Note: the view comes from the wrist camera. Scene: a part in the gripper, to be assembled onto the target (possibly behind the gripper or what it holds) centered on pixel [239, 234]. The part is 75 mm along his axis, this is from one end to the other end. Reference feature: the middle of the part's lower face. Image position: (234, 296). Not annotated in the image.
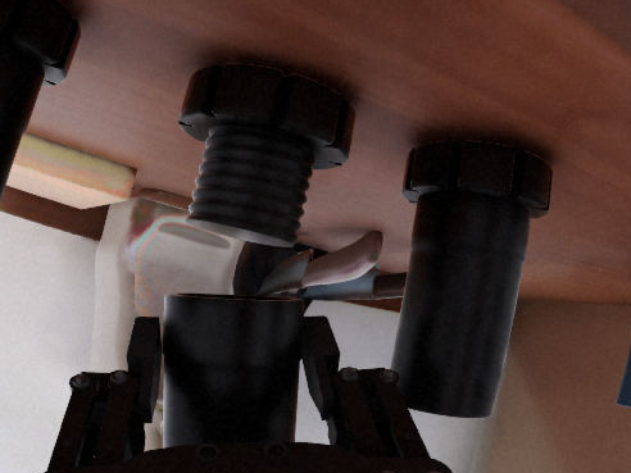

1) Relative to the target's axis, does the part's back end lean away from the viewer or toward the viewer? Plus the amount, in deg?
1 degree away

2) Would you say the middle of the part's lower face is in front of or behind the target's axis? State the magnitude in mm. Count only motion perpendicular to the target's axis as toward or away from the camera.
Can't tell exactly from this view: somewhere between 12.0 mm in front and 6.0 mm behind. A closer look or another angle would help.
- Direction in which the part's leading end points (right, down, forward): [0.04, -0.96, 0.28]
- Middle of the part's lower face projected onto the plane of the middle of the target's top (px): (248, 237)
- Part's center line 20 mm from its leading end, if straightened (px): (219, 358)
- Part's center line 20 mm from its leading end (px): (232, 359)

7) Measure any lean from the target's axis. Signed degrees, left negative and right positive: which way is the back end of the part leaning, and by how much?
+11°

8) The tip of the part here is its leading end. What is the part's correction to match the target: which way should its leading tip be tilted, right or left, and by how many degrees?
Right, 11 degrees
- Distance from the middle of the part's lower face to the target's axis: 3.7 mm
